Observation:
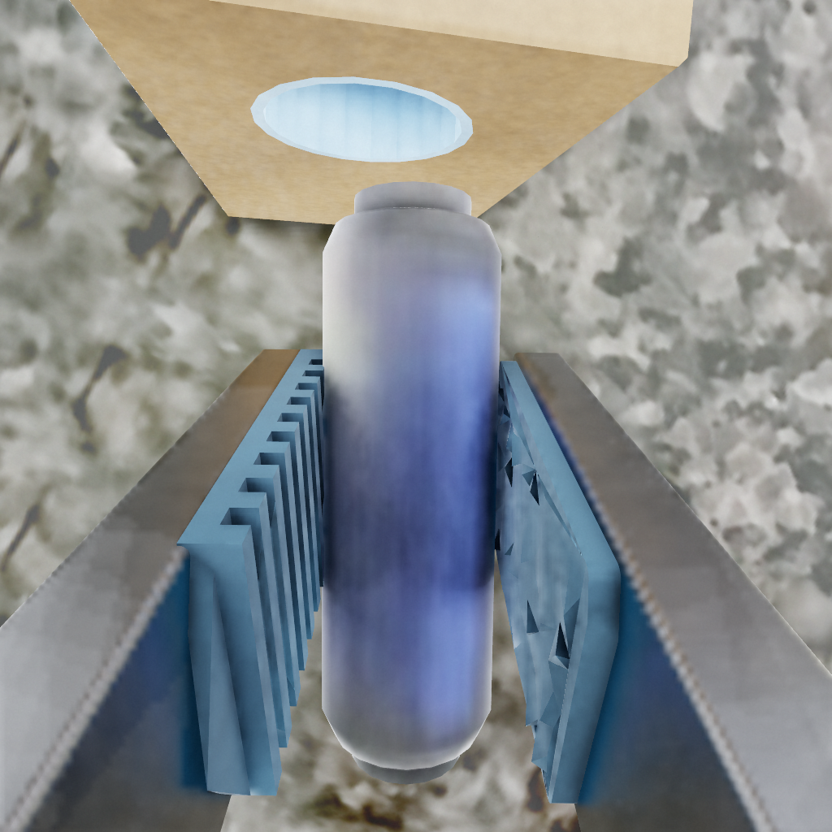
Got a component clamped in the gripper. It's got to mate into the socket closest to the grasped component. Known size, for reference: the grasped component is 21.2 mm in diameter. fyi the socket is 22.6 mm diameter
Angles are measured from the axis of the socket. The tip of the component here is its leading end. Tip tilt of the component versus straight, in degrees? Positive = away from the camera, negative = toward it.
+3.6°
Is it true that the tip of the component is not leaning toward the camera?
Yes
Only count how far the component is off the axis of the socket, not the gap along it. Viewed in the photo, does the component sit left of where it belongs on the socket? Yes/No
No
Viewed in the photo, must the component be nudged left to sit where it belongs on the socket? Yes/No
Yes
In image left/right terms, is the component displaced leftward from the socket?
No
